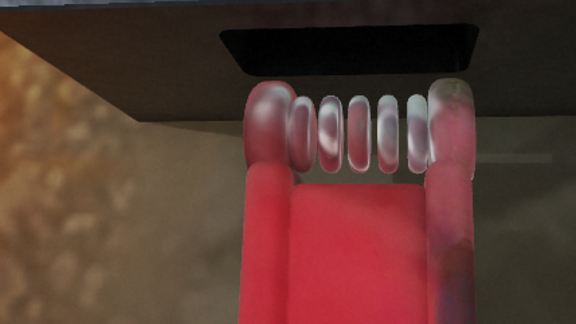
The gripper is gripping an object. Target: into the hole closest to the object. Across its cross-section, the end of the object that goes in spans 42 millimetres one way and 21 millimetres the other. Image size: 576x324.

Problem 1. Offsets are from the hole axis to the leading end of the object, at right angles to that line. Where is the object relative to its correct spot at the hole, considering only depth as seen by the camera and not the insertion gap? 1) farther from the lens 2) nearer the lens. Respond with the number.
1
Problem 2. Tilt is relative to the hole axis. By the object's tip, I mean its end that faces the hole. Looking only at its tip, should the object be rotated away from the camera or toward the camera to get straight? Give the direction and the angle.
Away from the camera, 3°
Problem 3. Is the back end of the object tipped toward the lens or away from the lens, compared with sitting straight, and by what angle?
Away from the lens, 3°
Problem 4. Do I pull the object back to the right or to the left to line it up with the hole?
left
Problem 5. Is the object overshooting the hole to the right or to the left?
right
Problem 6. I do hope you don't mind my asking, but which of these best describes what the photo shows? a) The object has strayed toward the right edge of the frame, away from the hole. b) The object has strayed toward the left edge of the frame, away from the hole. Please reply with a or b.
a
